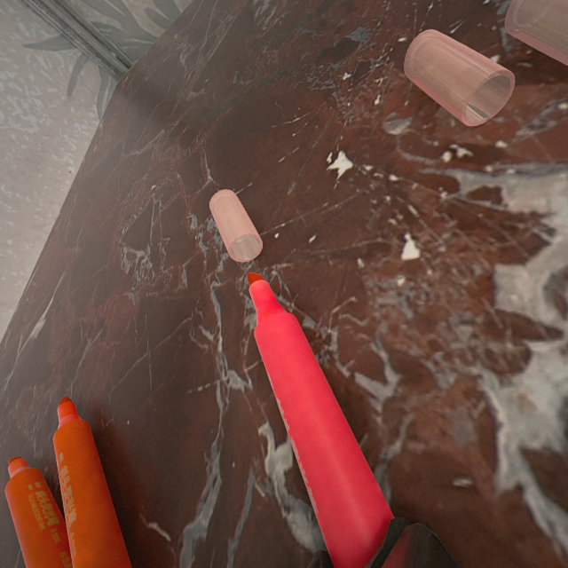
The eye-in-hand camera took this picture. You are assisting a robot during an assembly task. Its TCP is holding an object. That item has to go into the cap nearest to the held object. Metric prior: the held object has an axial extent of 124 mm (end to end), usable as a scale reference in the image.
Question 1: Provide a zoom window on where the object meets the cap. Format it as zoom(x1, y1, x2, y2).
zoom(180, 210, 320, 350)
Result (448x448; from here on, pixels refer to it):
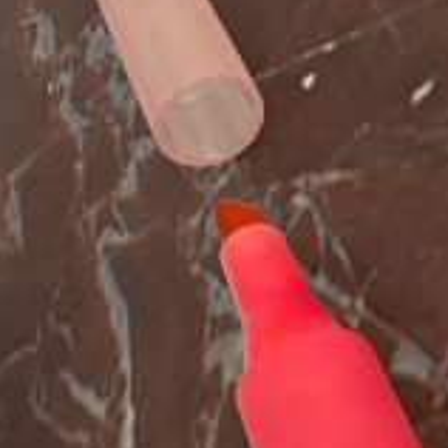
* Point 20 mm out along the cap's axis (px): (261, 231)
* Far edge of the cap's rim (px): (224, 153)
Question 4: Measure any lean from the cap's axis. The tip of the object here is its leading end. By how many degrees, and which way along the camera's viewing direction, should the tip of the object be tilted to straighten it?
2.0° toward the camera
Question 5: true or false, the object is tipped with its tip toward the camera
false
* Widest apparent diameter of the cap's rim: 90 px
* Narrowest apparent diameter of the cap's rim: 68 px
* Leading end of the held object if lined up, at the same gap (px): (240, 186)
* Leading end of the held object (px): (235, 208)
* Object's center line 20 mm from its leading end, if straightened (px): (292, 333)
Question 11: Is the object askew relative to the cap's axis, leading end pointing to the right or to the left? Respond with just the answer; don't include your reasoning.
Right
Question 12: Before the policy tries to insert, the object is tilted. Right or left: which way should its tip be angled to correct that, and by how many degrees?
Left, 1.5 degrees
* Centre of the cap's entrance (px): (210, 122)
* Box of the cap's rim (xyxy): [166, 85, 253, 158]
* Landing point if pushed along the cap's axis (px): (205, 143)
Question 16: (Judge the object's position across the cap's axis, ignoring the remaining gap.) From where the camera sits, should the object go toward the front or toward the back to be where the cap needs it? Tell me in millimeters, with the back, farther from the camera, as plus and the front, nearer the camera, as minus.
-2.8 mm
